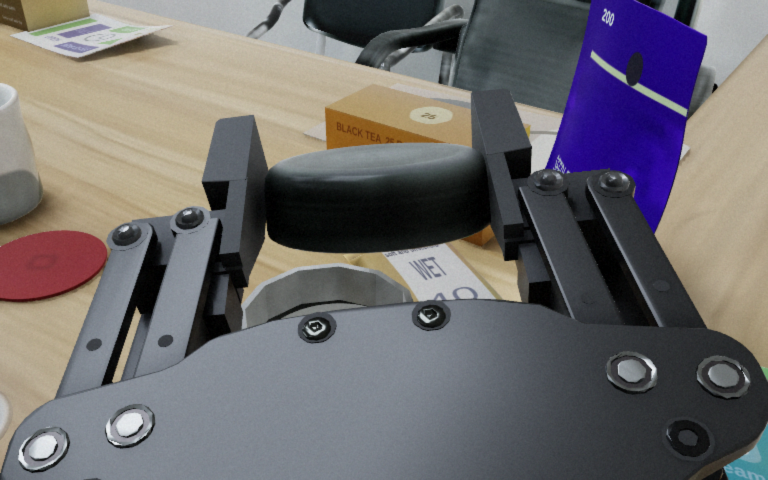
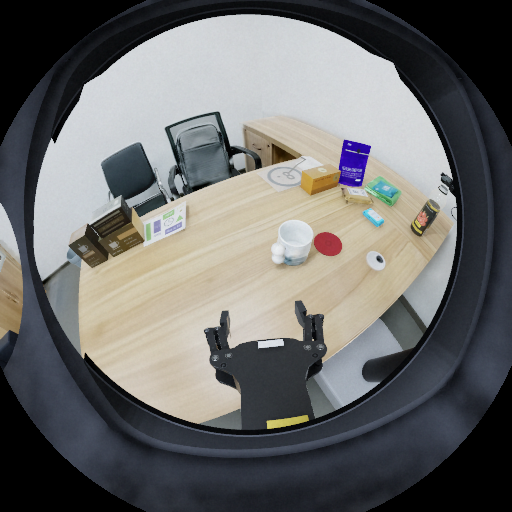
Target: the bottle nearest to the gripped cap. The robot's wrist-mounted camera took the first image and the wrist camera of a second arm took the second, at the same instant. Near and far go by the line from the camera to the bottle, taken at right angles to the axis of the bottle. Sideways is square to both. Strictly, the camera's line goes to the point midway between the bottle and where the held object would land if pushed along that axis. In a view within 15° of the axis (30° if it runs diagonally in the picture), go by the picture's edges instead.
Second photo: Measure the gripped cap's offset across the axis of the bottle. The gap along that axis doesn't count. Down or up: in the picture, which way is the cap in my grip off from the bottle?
up
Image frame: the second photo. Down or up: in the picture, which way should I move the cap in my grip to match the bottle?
down
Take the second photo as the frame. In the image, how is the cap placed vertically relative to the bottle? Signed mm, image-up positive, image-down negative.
+7 mm
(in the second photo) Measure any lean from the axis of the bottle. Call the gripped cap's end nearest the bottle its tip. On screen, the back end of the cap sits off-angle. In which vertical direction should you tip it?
Down
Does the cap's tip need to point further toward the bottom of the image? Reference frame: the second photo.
No
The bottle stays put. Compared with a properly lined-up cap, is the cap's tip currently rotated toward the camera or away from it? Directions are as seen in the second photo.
The tip is rotated 13° away from the camera.
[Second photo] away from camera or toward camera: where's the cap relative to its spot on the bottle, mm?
away from camera, 8 mm
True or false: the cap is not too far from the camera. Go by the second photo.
False
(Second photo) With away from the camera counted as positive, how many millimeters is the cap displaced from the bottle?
8 mm
